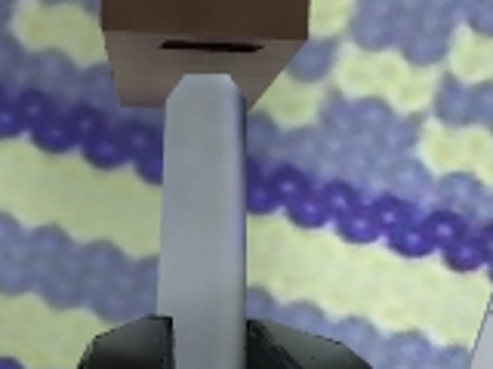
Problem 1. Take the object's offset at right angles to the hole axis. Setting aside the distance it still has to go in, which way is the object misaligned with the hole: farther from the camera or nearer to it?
Farther
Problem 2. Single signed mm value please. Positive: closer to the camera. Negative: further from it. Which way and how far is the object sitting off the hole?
-3
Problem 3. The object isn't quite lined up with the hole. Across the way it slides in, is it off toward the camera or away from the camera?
away
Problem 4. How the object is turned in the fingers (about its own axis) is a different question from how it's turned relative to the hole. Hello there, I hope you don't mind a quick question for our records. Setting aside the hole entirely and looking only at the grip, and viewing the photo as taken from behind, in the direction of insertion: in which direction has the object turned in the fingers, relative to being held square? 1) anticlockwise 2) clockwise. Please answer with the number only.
1
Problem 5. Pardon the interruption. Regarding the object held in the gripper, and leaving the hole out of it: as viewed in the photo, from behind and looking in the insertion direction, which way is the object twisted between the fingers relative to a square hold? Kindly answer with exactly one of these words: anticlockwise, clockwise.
anticlockwise
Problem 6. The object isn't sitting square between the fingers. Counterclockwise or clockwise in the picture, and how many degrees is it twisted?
Counterclockwise, 11°
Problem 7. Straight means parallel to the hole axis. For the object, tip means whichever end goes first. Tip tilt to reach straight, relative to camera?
7° toward the camera.
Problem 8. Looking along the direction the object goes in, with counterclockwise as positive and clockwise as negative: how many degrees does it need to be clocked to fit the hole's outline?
-11°
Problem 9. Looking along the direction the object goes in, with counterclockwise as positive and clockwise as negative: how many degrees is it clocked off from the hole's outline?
11°
